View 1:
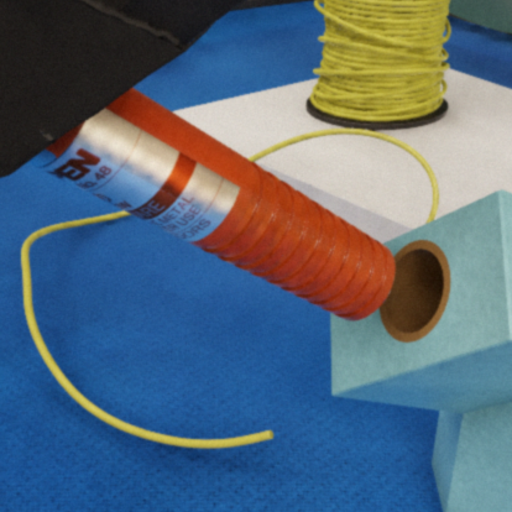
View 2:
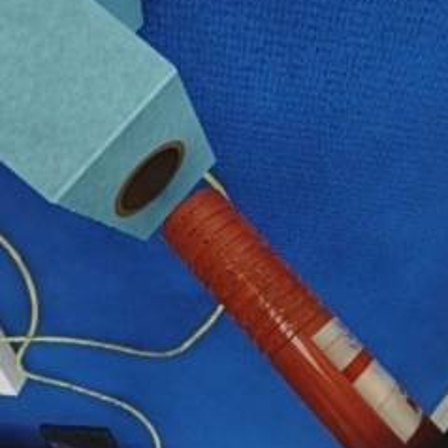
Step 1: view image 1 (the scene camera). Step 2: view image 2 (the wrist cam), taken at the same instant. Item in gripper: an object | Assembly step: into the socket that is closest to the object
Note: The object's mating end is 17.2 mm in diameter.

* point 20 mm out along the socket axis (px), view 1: (336, 269)
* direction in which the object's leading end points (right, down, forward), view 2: [-0.67, -0.72, 0.18]
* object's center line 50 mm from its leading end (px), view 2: (342, 383)
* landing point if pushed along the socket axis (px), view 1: (405, 293)
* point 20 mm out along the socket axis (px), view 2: (220, 237)
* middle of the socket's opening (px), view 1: (413, 290)
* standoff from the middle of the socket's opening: 10.8 mm

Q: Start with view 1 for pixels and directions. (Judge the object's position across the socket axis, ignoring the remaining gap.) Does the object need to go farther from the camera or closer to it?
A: Closer to the camera, by 2.3 mm.

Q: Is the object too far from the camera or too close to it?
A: Too far from the camera, by 2.3 mm.
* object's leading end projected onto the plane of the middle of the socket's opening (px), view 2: (154, 182)
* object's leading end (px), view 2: (190, 212)
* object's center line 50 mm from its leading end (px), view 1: (150, 162)
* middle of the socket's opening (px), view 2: (151, 179)
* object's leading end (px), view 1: (365, 283)

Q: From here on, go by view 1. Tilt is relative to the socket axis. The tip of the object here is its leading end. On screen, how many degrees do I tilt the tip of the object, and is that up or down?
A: 11°, up

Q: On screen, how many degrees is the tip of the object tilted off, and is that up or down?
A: 11°, down

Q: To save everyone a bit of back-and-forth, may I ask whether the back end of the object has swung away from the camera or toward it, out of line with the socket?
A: Toward

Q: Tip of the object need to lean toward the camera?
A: Yes

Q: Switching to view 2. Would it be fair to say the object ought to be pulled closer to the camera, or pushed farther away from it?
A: pulled

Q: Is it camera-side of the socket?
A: No.
